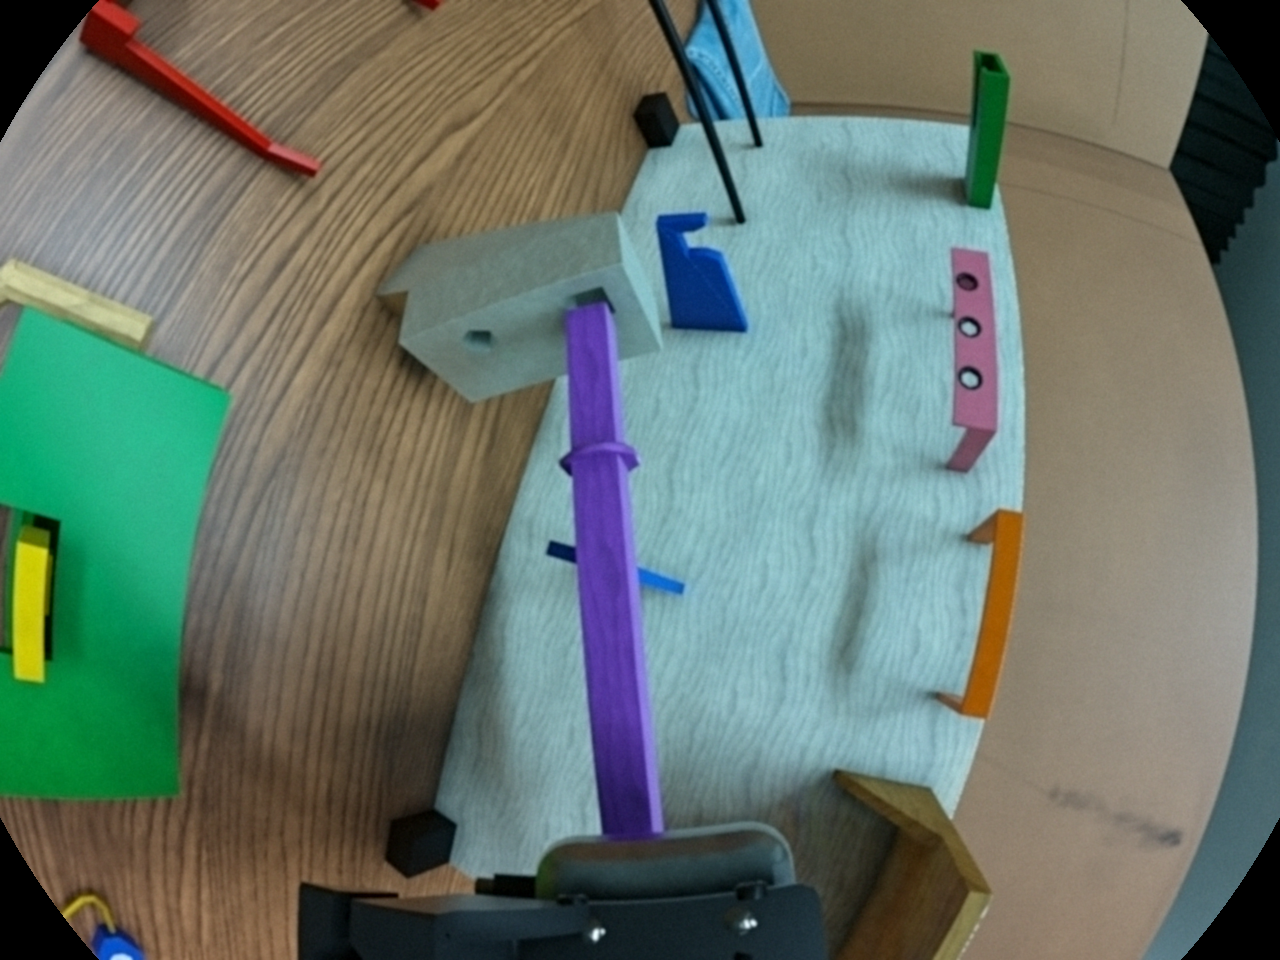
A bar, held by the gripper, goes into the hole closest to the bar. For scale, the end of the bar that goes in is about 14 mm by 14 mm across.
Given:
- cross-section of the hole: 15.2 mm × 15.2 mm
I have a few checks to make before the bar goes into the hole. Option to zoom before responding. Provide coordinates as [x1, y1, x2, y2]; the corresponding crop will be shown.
[480, 270, 670, 460]
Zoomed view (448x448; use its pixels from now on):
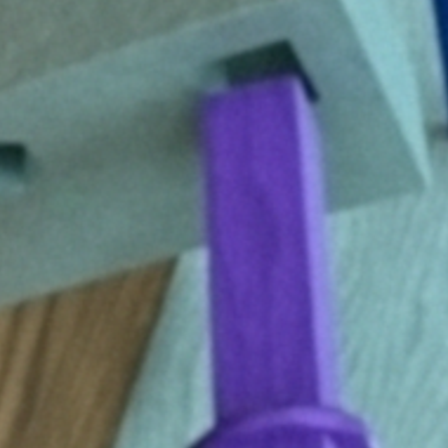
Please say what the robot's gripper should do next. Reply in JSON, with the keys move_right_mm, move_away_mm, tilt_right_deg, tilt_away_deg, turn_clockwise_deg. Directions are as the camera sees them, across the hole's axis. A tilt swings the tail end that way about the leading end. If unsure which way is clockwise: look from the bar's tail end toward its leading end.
{"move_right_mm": -0.4, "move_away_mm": -3.6, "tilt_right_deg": 0, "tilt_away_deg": -1, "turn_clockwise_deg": -6}
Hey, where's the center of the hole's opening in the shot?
[257, 83]
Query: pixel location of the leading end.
[261, 112]
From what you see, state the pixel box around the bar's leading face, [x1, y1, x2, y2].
[201, 74, 318, 148]
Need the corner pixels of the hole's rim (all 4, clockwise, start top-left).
[189, 67], [288, 37], [322, 100], [229, 126]
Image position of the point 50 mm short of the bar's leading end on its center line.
[280, 418]
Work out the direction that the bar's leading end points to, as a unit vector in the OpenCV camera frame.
[-0.09, -0.94, 0.34]
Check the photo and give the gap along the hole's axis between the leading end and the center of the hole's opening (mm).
2.6 mm
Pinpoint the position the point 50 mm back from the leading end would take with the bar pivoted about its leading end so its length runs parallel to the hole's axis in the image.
[281, 415]
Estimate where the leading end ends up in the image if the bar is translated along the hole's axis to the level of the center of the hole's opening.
[260, 99]
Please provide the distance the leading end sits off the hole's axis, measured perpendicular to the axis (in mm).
3.6 mm
